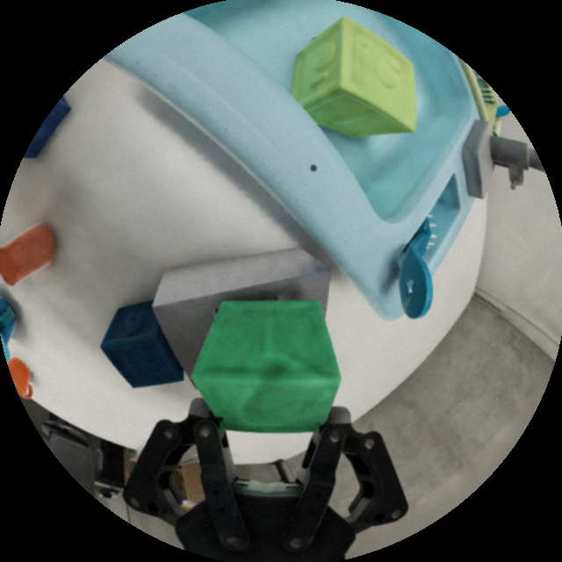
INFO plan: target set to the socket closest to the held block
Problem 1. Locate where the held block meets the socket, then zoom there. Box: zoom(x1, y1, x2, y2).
zoom(150, 210, 370, 430)
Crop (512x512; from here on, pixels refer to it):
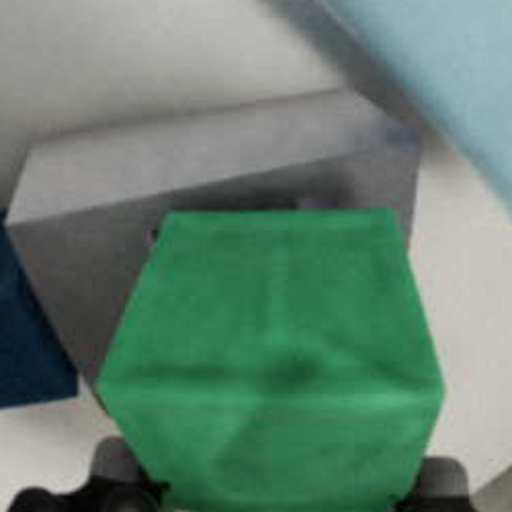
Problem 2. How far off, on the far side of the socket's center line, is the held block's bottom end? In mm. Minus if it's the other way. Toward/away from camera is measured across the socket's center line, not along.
-10
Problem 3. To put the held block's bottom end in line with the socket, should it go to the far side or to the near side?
far side
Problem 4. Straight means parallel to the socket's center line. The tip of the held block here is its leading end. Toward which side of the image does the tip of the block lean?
Right
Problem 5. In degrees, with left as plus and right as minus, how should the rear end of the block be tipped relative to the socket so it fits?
-19.8°
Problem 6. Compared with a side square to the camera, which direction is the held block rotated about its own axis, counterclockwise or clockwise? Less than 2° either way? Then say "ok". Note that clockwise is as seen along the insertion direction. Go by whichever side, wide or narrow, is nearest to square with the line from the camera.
counterclockwise
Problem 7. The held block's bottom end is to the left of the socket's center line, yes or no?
no
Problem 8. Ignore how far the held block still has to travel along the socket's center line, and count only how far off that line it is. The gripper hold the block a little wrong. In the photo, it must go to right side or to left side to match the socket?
Left side
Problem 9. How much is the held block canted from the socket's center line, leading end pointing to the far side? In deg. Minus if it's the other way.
7.2
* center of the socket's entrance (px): (250, 282)
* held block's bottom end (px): (285, 292)
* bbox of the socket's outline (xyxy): [143, 190, 332, 357]
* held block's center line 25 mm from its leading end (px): (281, 365)
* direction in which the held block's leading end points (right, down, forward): [0.00, -0.45, 0.89]
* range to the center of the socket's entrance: 14.5 cm
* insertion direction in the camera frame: [-0.35, -0.44, 0.82]
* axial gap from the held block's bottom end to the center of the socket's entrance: 19 mm
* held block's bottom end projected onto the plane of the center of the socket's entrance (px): (264, 250)
